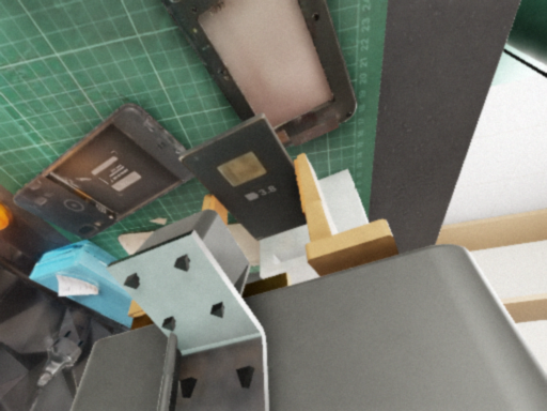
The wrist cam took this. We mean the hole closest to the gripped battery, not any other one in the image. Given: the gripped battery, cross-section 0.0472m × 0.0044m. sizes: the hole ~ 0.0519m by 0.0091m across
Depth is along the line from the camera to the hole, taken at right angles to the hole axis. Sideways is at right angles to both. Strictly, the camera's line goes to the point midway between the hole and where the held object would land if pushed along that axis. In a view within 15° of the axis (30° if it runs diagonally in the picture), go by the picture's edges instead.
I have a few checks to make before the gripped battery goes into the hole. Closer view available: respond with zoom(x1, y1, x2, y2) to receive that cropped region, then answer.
zoom(180, 100, 420, 340)
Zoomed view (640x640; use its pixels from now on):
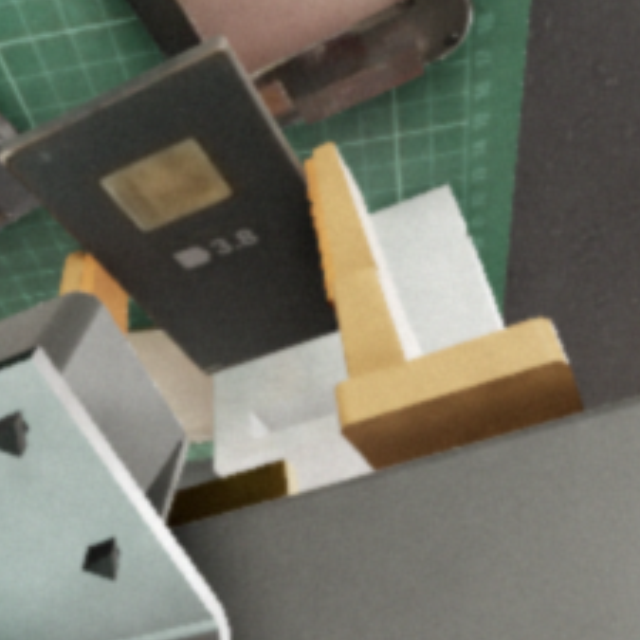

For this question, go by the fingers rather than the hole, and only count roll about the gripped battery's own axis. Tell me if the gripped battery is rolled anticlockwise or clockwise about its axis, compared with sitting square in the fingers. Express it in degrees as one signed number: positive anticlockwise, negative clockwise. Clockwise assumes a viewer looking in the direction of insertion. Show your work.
Across its leading end, its midline runs from (205, 370) to (385, 310)
Square in the fingers, that would run from (205, 372) to (385, 308)
So it's rolled about 1° clockwise
=> -1

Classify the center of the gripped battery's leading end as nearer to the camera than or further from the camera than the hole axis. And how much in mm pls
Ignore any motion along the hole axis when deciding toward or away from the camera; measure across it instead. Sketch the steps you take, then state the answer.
Leading end at (291, 341), hole at (338, 397)
Gap along the axis ≈ 30.8 mm
Pushed straight in, it lands at (340, 405)
Its miss has a component of 7.6 px nearer to the camera
Scale that way ≈ 3.04 px/mm
Offset = 7.6 / 3.04 = 2.5 mm
=> 2.5 mm nearer
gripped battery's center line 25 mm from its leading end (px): (242, 278)
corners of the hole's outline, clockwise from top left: (250, 411), (428, 353), (435, 382), (252, 439)
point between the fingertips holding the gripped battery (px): (208, 225)
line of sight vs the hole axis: 38 degrees
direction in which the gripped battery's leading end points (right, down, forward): [0.46, 0.60, 0.66]
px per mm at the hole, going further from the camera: 3.0
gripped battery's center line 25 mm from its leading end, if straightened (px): (243, 278)
